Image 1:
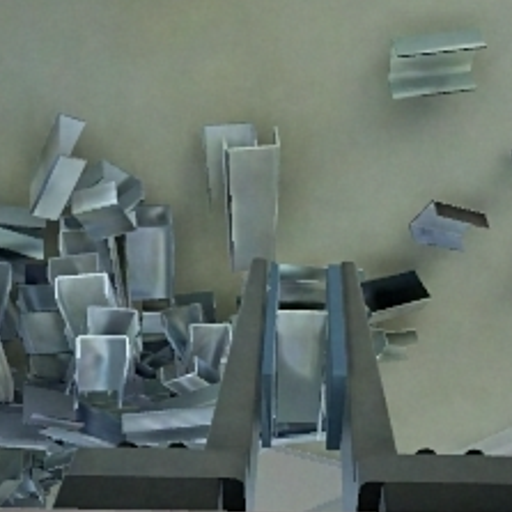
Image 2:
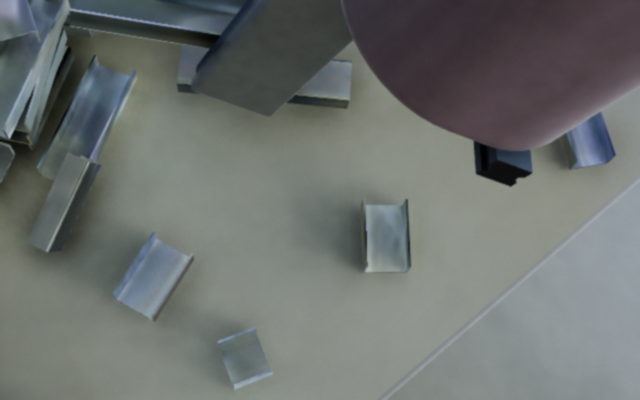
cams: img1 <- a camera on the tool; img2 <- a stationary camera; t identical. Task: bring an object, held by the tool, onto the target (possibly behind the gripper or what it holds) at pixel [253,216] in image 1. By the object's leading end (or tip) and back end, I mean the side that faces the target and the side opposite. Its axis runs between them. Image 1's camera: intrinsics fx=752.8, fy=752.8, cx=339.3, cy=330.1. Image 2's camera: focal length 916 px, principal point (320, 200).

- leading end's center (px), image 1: (300, 371)
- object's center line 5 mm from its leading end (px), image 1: (299, 387)
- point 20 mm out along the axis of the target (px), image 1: (263, 282)
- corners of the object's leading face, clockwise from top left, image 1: (275, 309), (330, 311), (319, 420), (275, 419)
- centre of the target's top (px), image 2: (265, 70)
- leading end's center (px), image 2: (180, 24)
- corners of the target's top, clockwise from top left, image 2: (181, 41), (352, 59), (350, 99), (176, 82)
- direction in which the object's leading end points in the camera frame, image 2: [-0.22, 0.48, 0.85]
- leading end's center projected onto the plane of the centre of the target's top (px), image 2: (186, 87)
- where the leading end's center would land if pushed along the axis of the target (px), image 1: (281, 261)

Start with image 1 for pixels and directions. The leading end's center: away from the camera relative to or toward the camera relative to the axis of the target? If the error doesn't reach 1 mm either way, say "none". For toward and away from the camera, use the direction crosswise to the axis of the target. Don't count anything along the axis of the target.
away

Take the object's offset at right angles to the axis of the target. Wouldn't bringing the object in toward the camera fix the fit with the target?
Yes

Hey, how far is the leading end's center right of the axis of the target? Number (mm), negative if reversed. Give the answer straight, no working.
+5

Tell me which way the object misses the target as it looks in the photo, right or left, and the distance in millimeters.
Right, 5 millimeters

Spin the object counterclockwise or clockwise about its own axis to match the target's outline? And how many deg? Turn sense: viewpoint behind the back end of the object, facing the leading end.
clockwise, 1°

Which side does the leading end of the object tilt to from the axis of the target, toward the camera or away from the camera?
away

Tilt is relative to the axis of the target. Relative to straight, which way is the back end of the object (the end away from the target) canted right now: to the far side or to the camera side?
Camera side
